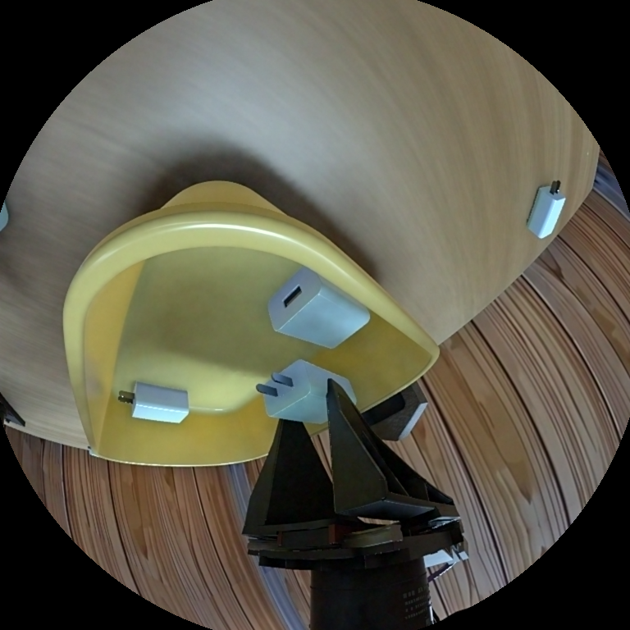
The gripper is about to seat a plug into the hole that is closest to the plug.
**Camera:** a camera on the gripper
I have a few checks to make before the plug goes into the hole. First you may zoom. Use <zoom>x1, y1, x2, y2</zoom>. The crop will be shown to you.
<zoom>230, 260, 500, 530</zoom>
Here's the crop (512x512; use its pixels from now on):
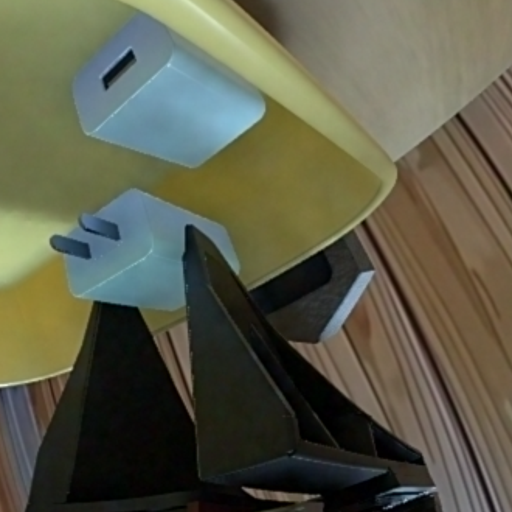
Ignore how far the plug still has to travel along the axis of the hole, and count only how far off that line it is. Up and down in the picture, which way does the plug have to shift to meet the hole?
Down
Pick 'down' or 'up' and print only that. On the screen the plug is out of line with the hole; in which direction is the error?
up
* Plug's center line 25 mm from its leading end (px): x=151, y=257
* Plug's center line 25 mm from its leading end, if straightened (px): x=150, y=268
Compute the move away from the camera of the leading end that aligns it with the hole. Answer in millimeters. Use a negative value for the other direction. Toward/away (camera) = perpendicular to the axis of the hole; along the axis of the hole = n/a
-15.6
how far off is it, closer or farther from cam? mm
farther, 15.6 mm
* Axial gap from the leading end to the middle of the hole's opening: 44.9 mm
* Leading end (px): x=194, y=268
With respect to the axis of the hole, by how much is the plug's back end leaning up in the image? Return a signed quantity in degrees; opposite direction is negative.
8
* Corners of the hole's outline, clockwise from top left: x=234, y=265, x=307, y=220, x=336, y=278, x=257, y=320
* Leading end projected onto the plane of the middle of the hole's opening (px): x=251, y=267
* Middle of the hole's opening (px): x=282, y=272
